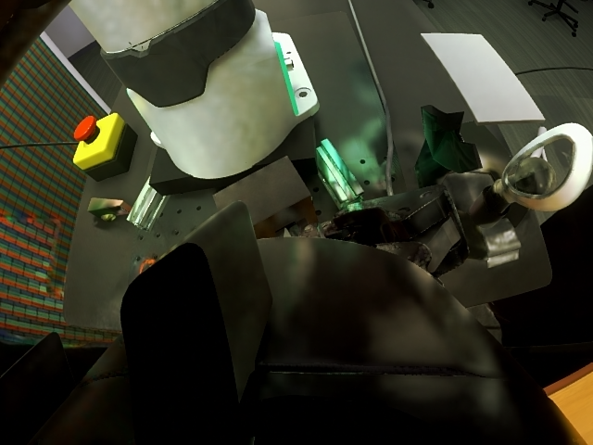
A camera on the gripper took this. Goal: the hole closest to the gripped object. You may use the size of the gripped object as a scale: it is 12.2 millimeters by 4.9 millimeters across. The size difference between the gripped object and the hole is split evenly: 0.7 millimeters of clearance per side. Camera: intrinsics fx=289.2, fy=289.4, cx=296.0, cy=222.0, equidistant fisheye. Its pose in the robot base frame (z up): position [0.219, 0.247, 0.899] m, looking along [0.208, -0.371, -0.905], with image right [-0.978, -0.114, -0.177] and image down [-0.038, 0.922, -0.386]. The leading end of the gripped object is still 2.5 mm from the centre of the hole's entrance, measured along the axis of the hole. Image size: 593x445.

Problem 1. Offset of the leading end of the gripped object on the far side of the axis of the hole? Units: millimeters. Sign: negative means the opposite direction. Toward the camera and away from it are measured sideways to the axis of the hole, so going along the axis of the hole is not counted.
-3.1
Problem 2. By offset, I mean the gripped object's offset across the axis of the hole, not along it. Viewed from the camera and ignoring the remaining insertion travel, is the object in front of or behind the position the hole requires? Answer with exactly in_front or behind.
in_front
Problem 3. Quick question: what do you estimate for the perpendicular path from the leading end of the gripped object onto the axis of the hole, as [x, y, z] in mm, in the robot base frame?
[4.3, 2.8, -3.1]
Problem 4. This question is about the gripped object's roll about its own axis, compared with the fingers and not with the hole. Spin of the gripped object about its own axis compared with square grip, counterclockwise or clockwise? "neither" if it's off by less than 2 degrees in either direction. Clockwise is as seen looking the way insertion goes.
clockwise
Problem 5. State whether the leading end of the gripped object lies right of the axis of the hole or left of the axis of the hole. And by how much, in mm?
right, 5.1 mm
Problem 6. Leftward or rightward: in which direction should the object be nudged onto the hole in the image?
Leftward
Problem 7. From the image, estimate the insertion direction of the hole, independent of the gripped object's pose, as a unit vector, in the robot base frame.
[0.54, -0.84, 0.00]
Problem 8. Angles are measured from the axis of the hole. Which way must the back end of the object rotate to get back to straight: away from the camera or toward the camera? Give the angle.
Toward the camera, 11°
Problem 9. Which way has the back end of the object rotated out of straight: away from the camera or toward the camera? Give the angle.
Away from the camera, 11°
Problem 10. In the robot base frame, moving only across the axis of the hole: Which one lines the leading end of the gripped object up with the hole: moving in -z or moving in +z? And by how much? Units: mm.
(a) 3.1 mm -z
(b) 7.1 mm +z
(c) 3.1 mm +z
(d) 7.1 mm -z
a
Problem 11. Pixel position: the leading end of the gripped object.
x=293, y=226
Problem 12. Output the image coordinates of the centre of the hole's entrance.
x=285, y=228
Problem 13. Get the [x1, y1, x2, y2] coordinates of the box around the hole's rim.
[275, 221, 295, 234]
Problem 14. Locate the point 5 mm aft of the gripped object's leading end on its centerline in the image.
x=296, y=232
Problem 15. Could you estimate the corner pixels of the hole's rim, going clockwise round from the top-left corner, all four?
x=275, y=231, x=293, y=221, x=295, y=225, x=277, y=234
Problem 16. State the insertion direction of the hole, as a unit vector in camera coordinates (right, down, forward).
[-0.44, -0.79, 0.42]
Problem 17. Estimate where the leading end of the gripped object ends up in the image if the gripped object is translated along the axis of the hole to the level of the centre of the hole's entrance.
x=291, y=223
